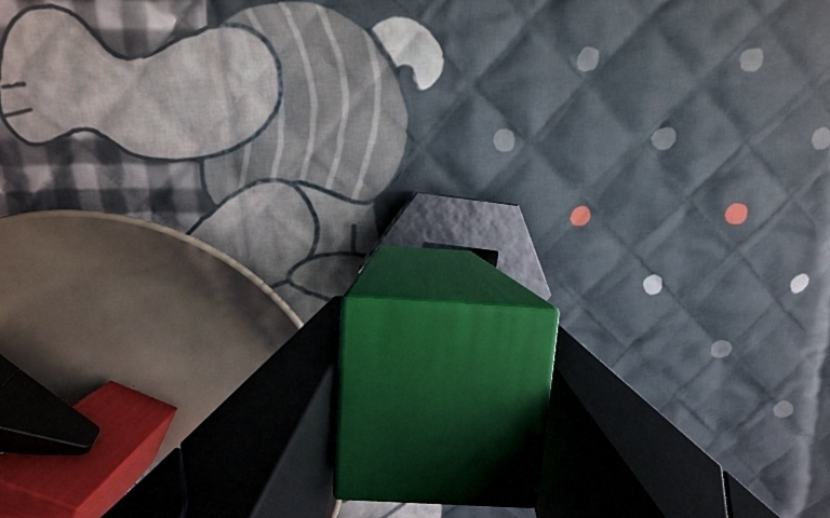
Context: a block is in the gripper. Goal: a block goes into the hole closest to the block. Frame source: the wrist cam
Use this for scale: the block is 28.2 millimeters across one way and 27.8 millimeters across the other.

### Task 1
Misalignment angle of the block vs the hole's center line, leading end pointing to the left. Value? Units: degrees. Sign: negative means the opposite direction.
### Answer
-0.8
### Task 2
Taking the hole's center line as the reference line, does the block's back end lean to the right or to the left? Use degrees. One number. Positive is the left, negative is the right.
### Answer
0.8
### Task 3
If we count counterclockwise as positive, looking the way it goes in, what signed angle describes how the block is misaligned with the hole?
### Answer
3.5°
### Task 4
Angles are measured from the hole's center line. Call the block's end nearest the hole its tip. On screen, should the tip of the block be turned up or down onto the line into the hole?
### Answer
up
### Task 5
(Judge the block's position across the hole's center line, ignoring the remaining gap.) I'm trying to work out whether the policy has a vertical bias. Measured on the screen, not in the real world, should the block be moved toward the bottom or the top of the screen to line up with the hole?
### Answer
Bottom
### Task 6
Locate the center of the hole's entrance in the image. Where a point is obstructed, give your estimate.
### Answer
[455, 284]
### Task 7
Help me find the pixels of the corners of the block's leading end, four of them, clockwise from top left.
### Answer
[378, 244], [472, 250], [464, 341], [373, 336]
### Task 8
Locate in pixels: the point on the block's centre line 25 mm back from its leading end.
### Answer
[426, 317]
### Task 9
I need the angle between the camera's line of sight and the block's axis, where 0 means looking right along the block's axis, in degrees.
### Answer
12.7
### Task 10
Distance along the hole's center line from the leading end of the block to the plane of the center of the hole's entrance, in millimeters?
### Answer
31.7 mm
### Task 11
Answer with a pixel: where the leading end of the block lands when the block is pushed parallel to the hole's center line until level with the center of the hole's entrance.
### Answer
[417, 271]
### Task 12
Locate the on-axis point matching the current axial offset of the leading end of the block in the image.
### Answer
[469, 309]
